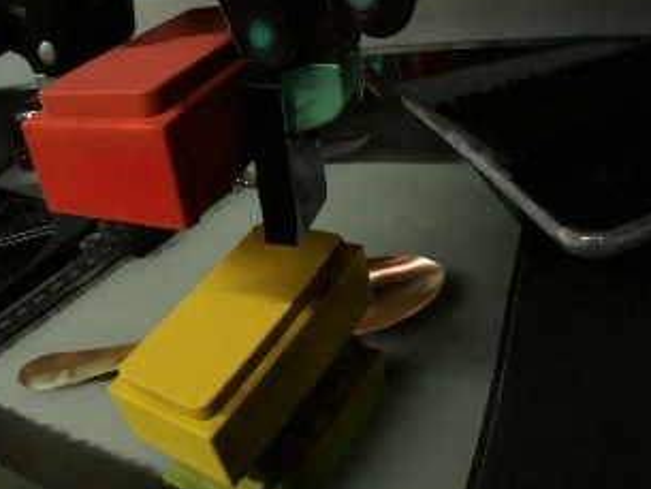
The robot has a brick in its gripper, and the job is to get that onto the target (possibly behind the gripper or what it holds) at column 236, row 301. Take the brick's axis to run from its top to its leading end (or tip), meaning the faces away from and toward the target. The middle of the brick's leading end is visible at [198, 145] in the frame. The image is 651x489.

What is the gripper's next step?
Tilt the brick's top 7.6° to the left, pivoting on its leading end. Twist it 10.7° clockwise, as seen from its top. Move the brick 4 mm to the left and 10 mm nearer to the camera. Then guide it straight on.
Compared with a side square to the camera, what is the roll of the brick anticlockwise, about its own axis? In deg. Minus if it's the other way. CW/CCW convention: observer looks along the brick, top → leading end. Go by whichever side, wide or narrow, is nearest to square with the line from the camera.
-34.0
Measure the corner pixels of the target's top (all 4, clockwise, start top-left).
[259, 218], [348, 234], [201, 413], [110, 370]
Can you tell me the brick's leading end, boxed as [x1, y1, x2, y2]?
[48, 92, 317, 232]
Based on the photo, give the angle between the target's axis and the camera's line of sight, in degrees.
51.2
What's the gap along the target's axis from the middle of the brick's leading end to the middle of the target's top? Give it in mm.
35 mm
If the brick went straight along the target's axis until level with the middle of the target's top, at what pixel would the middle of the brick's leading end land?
[242, 271]
